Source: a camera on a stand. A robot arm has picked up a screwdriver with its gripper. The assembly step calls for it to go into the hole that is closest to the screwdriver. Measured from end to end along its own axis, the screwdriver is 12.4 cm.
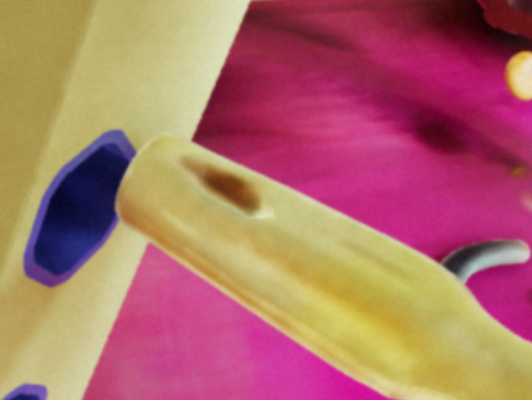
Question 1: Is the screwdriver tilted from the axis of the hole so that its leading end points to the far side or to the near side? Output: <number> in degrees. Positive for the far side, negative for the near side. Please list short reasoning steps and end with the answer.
If it were straight, the screwdriver would be seen about 67° from end-on
It's seen about 69° from end-on
Its back end leans 69 - 67 = 2° to the far side, so its leading end points to the near side
Final answer: -2
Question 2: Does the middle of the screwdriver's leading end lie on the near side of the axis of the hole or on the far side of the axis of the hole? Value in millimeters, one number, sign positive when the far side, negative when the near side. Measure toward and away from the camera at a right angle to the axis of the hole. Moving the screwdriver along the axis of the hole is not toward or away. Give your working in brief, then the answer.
Leading end at [142, 175], hole at [85, 211]
Gap along the axis ≈ 5.0 mm
Pushed straight in, it lands at [118, 162]
Its miss has a component of 5.3 px to the far side
Scale that way ≈ 2.53 px/mm
Offset = 5.3 / 2.53 = 2.1 mm
Final answer: 2.1
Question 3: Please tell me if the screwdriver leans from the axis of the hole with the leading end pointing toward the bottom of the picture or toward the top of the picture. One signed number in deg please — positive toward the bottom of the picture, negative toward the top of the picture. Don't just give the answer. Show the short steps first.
Leading end at [142, 175]
50 mm back along its center line: [443, 350]
If it were straight, that would be at [449, 342]
The difference has a component of 9.8 px toward the bottom of the picture
At about 7.48 px/mm, that's 9.8 / 7.48 = 1.3 mm
Its back end leans asin(1.3 / 50) = 1° that way, so its leading end points toward the top of the picture
Final answer: -1
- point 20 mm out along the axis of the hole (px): [185, 271]
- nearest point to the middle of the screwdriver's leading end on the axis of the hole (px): [108, 225]
